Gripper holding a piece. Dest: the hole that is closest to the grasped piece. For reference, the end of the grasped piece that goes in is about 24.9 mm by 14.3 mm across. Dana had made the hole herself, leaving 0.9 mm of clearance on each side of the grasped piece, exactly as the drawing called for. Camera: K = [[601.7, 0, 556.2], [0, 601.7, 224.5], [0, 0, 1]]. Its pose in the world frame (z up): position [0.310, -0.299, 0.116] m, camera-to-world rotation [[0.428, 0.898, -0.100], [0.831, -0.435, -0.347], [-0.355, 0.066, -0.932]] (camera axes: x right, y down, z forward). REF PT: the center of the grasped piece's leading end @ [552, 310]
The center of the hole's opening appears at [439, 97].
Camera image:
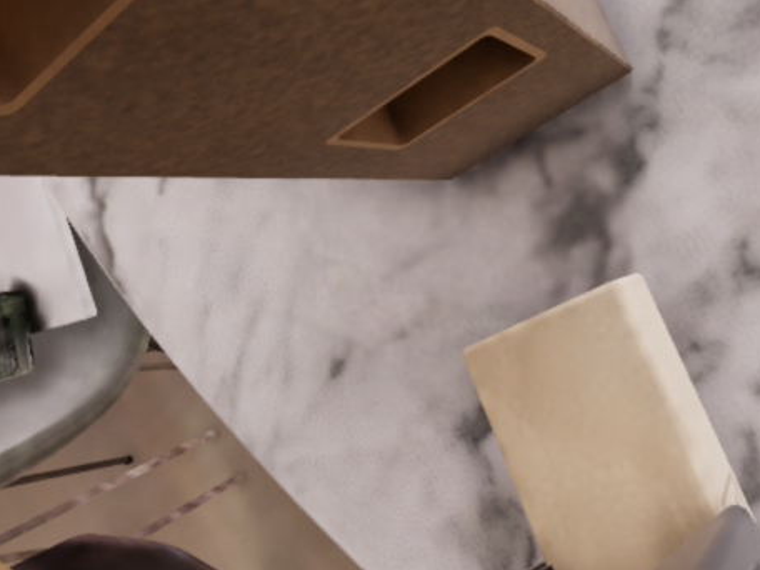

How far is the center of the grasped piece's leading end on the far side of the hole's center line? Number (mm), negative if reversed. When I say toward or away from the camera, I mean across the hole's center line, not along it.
3.2

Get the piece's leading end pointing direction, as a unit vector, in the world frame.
[-1.00, 0.00, -0.06]
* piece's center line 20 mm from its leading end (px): [610, 444]

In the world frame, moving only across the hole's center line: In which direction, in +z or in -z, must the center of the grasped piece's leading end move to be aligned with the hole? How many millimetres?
3.6 mm +z
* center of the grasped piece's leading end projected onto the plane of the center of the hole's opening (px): [454, 100]

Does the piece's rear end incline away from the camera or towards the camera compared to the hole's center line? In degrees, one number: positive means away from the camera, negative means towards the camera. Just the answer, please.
-3

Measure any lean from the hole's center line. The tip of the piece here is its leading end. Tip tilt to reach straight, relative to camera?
3° toward the camera.

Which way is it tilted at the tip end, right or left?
right

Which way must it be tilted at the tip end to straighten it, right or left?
left
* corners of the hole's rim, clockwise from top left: [334, 138], [488, 33], [538, 58], [403, 145]
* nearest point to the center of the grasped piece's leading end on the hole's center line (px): [541, 315]

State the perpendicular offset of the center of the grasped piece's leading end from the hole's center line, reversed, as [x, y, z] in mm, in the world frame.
[0.0, -0.2, 3.6]
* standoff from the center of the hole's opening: 34.1 mm
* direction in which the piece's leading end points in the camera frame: [-0.40, -0.90, 0.16]

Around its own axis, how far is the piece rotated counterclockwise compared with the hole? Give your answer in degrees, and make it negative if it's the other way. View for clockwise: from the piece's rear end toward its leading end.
-1

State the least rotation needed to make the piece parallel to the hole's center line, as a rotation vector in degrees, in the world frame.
[0, 4, 0]
